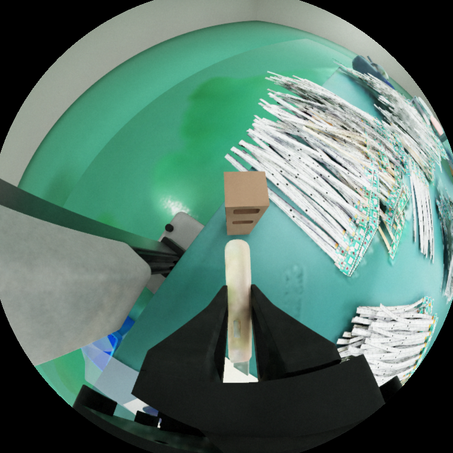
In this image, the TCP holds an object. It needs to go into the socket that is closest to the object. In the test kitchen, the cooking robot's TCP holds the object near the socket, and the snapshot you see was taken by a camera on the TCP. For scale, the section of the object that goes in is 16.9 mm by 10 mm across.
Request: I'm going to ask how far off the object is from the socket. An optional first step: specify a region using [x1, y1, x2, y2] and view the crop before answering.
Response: [150, 150, 320, 320]
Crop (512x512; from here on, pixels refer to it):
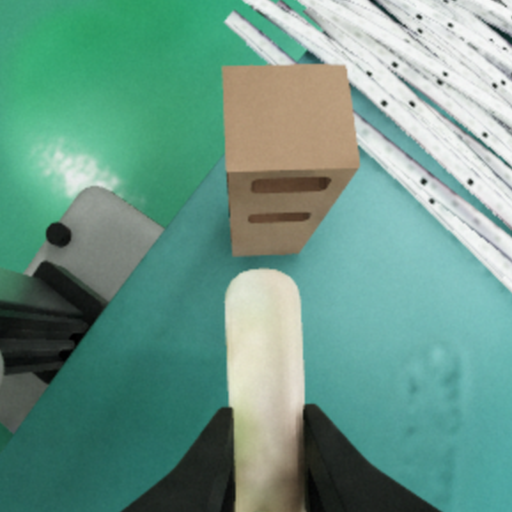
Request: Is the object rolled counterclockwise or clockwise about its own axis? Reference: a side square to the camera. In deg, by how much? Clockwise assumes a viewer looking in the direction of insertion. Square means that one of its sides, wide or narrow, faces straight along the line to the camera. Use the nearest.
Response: 20 deg counterclockwise
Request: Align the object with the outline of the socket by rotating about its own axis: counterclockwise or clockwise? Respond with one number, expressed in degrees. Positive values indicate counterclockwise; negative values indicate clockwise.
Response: -23
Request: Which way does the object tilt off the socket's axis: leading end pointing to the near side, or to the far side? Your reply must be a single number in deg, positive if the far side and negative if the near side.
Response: 0
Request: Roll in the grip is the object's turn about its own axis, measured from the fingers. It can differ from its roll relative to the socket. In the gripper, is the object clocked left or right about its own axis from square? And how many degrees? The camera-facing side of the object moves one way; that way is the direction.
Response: 20 deg left
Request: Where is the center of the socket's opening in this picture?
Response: (290, 185)
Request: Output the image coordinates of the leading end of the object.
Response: (261, 270)
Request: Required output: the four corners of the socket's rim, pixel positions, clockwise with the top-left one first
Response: (251, 178), (333, 176), (325, 191), (250, 194)
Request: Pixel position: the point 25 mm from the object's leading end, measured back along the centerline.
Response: (265, 375)
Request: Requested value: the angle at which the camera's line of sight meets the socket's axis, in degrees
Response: 73
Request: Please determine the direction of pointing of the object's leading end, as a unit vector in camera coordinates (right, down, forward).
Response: [-0.03, -0.98, 0.21]
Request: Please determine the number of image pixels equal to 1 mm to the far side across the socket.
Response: 1.2
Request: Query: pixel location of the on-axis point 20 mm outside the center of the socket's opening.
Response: (295, 268)
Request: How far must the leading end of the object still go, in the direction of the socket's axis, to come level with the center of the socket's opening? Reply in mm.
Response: 19.4 mm
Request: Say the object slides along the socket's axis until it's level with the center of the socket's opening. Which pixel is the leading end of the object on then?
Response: (257, 191)
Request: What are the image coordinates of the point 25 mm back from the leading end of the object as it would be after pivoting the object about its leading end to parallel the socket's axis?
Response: (266, 375)
